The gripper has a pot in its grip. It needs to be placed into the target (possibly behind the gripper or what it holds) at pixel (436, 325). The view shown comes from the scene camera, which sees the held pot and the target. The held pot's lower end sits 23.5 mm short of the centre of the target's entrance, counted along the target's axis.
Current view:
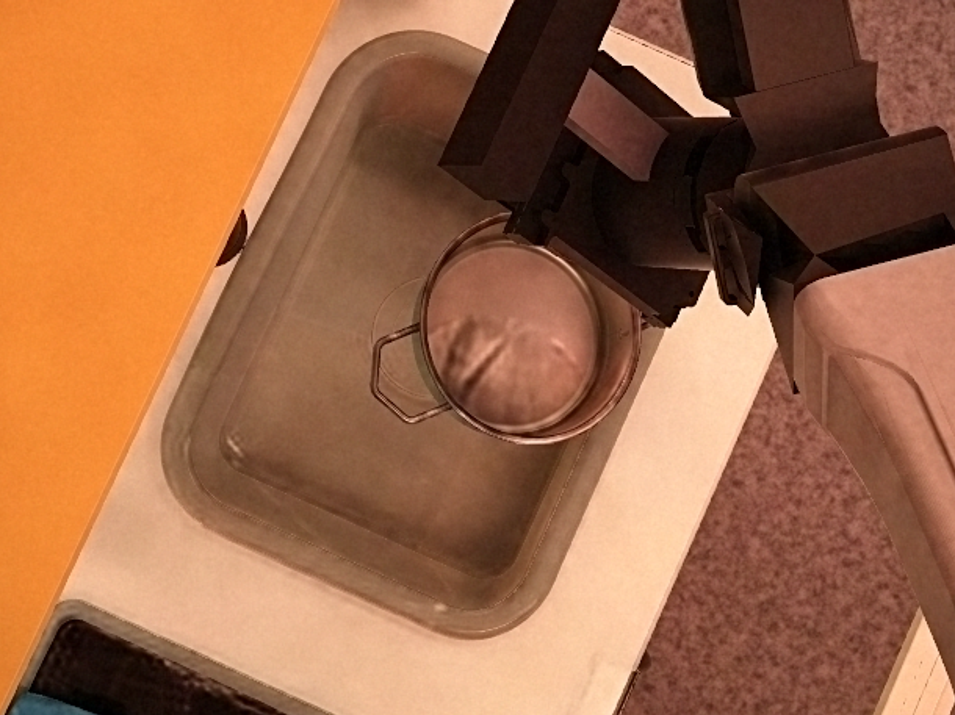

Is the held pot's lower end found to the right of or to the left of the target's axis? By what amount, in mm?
31 mm right

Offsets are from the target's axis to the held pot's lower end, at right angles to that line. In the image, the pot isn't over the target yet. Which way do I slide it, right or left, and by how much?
Left, 31 mm

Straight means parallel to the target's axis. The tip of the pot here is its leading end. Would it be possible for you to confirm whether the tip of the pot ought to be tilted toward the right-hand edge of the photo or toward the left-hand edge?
It ought to be tilted toward the right-hand edge.

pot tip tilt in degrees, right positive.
-17

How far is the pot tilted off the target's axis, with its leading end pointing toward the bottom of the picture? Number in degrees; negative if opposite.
-2

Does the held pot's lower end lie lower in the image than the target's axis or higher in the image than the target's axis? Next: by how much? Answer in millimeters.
9 mm lower
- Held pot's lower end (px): [508, 336]
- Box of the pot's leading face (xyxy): [412, 238, 601, 435]
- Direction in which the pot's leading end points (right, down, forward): [-0.31, 0.08, 0.95]
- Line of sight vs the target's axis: 10 degrees
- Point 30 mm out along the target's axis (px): [436, 313]
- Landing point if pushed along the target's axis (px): [506, 345]
